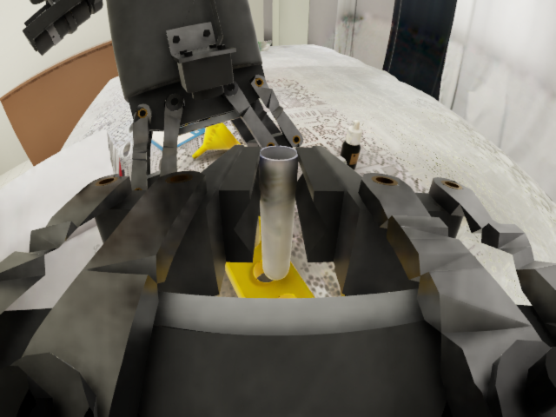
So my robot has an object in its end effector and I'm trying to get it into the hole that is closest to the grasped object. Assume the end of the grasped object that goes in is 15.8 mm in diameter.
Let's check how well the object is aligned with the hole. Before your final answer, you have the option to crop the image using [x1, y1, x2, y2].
[210, 210, 340, 340]
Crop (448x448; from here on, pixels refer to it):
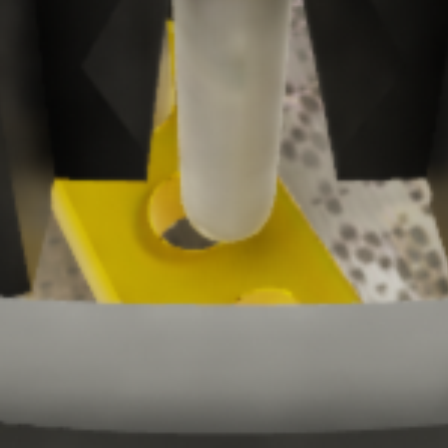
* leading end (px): (227,217)
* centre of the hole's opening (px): (194,209)
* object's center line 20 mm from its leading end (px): (229,136)
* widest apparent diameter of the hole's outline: 88 px
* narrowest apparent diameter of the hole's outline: 76 px
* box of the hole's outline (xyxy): [151, 172, 238, 249]
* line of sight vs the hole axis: 28°
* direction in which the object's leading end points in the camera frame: [-0.02, 0.82, 0.58]
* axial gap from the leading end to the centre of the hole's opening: 4.9 mm
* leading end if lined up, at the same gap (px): (193,197)
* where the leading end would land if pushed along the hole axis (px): (227,229)
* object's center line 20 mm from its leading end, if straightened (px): (227,158)
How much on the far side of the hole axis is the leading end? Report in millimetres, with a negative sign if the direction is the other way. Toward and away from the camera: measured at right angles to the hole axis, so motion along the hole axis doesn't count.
-4.3
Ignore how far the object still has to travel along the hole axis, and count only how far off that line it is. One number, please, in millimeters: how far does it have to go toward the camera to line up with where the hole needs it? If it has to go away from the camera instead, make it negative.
-4.3 mm
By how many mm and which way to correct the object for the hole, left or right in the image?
5.8 mm left
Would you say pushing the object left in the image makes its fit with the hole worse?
No
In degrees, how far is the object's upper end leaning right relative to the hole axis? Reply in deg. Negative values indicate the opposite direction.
+1
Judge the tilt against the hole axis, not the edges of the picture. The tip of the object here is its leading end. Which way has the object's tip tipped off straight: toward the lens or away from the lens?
Toward the lens, by 13°.
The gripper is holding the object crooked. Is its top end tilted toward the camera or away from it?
away
